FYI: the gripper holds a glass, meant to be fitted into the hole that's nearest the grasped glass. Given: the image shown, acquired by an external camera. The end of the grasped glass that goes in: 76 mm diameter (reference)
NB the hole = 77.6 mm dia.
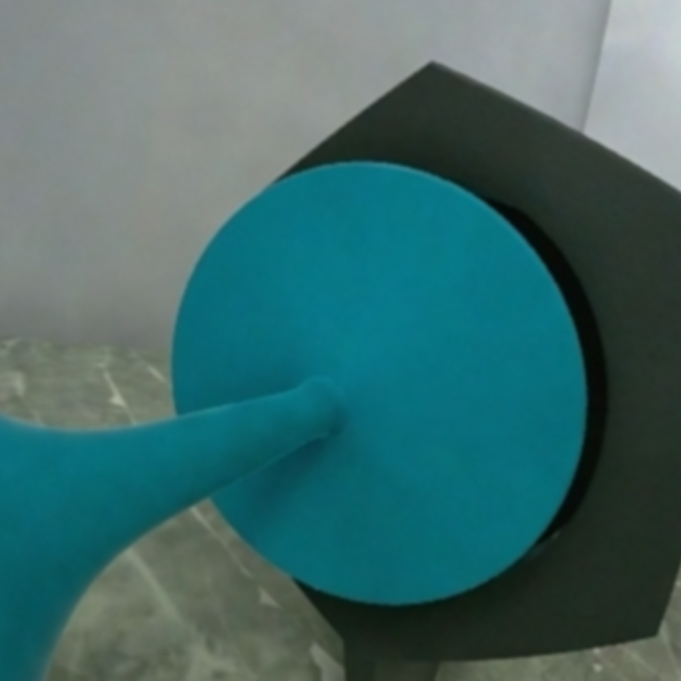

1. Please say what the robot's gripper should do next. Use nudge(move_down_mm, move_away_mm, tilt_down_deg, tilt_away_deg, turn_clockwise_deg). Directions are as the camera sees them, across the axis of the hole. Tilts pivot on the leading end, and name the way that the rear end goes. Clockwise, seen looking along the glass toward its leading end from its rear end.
nudge(-0.6, -1.1, -8, 14, 0)
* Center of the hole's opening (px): (386, 388)
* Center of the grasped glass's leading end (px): (344, 397)
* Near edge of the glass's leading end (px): (581, 353)
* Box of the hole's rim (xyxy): [251, 175, 604, 590]
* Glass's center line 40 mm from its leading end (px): (161, 470)
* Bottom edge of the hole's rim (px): (417, 590)
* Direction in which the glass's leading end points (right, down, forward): [0.27, 0.03, 0.96]
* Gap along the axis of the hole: 10 mm
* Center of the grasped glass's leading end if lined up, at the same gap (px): (348, 393)
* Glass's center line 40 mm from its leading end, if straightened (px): (107, 417)
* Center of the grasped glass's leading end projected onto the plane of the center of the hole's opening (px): (381, 393)
